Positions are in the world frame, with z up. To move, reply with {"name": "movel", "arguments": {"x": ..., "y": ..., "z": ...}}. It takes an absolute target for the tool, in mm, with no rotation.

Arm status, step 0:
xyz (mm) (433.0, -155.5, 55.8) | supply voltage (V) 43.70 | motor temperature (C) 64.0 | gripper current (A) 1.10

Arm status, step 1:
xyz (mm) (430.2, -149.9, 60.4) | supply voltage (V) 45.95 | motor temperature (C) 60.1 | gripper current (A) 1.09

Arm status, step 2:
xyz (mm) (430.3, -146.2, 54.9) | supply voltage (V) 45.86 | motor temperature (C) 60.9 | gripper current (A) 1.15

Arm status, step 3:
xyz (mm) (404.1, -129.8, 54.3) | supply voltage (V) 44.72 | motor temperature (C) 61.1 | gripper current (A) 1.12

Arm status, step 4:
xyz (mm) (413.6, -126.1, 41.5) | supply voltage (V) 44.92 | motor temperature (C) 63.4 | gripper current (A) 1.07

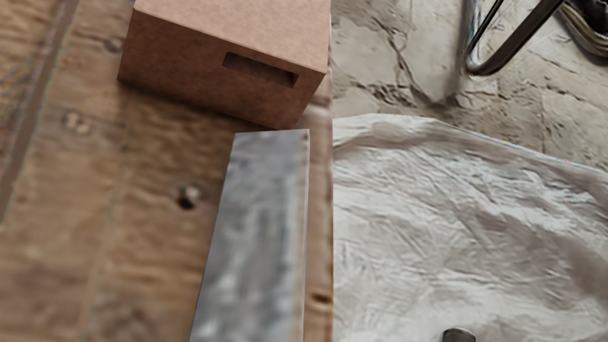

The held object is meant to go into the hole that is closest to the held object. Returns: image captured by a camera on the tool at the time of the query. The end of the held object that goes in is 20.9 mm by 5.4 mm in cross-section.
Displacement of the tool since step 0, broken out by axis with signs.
(-19.4, 29.4, -14.3)
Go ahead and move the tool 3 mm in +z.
{"name": "movel", "arguments": {"x": 413.6, "y": -126.1, "z": 44.5}}
